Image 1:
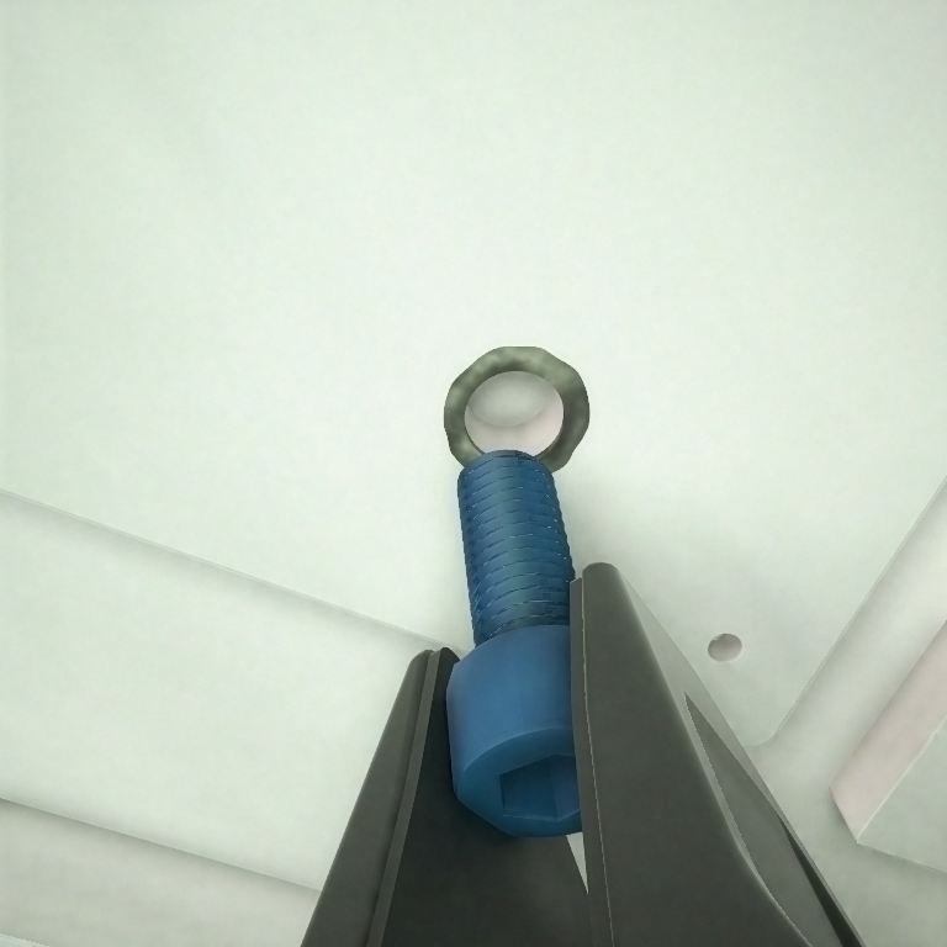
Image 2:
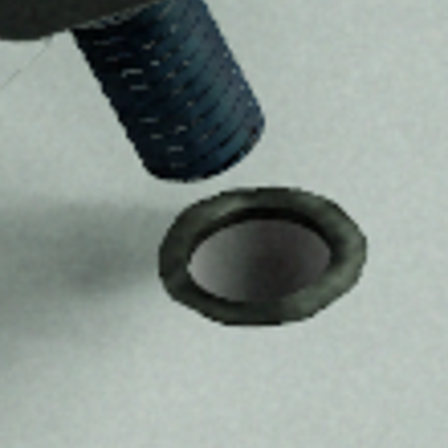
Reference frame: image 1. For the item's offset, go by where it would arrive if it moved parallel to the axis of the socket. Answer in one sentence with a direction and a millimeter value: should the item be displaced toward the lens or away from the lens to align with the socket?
It should be displaced 2.7 mm toward the lens.
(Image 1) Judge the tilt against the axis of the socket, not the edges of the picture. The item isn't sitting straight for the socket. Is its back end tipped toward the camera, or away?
Away
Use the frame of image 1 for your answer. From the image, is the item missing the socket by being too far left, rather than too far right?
Yes
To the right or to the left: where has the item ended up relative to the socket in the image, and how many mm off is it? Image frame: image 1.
To the left, 1.8 mm
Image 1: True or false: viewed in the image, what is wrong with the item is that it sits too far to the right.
False
